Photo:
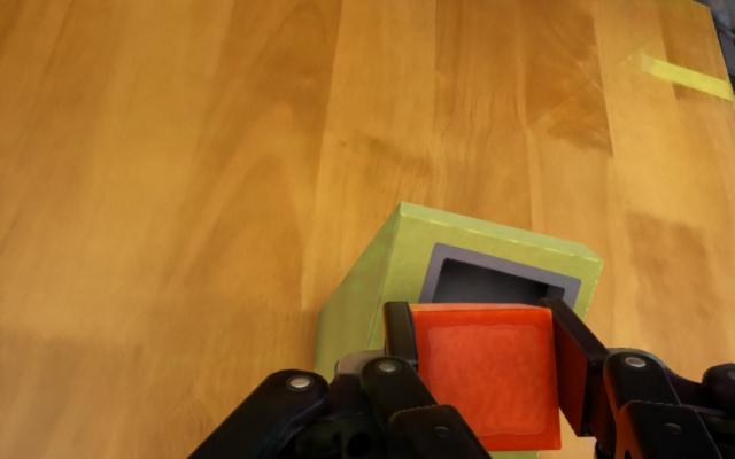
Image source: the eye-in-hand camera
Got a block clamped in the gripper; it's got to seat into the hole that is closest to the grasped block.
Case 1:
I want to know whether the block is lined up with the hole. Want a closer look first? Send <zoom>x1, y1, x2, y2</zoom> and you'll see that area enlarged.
<zoom>290, 69, 680, 459</zoom>
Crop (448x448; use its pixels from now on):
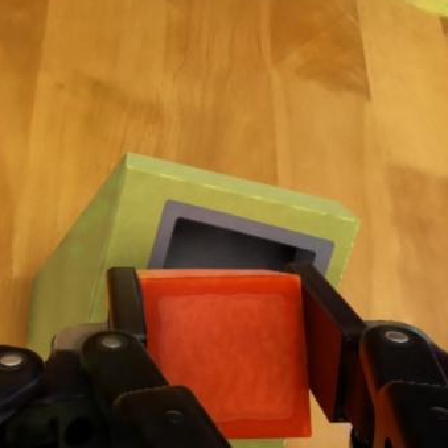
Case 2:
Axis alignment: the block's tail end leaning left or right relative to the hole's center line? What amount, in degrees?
Right, 10°
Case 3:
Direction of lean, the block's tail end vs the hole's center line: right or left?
Right
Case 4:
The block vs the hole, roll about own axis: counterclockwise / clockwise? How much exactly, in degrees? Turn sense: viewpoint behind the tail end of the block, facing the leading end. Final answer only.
Counterclockwise, 15°
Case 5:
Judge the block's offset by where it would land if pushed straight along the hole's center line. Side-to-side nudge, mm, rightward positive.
10 mm
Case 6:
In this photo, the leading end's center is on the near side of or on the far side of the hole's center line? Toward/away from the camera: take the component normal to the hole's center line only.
Far side
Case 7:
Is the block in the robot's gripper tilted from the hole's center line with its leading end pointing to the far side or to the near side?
Far side
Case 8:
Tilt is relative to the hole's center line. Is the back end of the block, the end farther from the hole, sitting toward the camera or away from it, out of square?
Toward the camera
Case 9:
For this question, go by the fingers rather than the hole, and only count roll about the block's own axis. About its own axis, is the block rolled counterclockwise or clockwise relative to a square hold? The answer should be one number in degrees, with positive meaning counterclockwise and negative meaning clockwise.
+1
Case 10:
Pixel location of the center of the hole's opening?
x=227, y=299
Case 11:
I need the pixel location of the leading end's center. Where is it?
x=201, y=338
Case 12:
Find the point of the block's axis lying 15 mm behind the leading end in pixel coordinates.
x=212, y=347
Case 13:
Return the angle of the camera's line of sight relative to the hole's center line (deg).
24°
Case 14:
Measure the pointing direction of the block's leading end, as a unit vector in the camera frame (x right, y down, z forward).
[-0.02, 0.09, 1.00]
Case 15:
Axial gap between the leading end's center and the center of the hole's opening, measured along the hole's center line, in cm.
1.7 cm
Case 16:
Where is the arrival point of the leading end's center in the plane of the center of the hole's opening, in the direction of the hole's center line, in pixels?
x=195, y=313
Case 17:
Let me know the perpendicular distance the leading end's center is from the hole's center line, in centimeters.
1.0 cm
